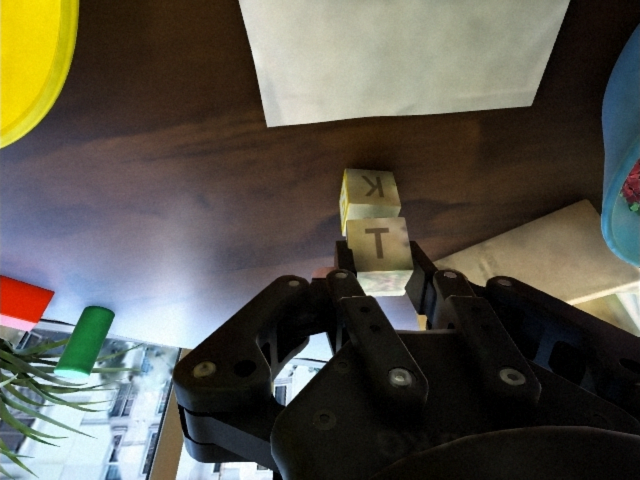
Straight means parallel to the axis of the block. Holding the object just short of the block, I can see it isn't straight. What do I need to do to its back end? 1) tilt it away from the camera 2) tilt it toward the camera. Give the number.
2

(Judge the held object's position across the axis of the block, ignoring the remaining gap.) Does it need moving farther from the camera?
Yes.

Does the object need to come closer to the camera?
No.

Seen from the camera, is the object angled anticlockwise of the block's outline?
Yes

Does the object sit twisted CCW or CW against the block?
It sits twisted 8° CCW.

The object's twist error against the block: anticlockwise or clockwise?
The twist error is anticlockwise.
